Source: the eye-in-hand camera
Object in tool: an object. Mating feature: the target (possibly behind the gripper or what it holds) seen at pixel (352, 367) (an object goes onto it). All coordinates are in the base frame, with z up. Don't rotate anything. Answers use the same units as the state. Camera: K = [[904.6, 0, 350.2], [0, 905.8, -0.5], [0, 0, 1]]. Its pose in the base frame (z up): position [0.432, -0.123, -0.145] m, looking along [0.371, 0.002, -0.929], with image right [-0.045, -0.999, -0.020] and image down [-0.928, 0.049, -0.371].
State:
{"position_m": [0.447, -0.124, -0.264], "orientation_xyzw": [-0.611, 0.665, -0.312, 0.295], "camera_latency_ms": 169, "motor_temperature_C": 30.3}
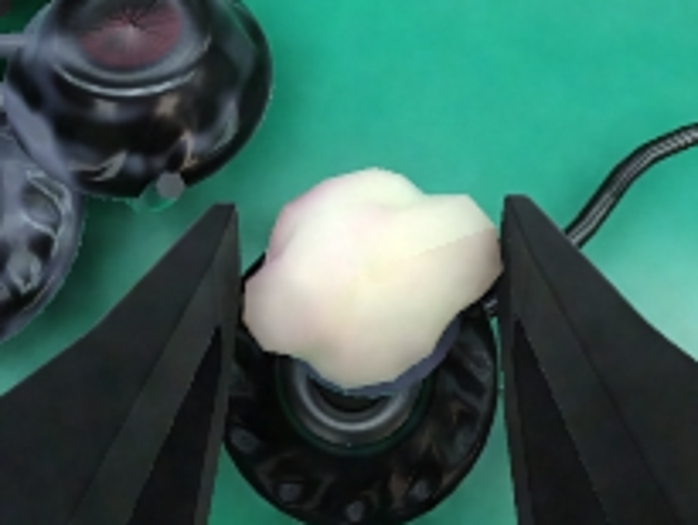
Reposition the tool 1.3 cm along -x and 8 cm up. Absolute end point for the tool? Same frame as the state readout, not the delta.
[0.434, -0.124, -0.184]
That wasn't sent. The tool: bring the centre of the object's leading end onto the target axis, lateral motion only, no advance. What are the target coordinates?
[0.438, -0.122, -0.264]
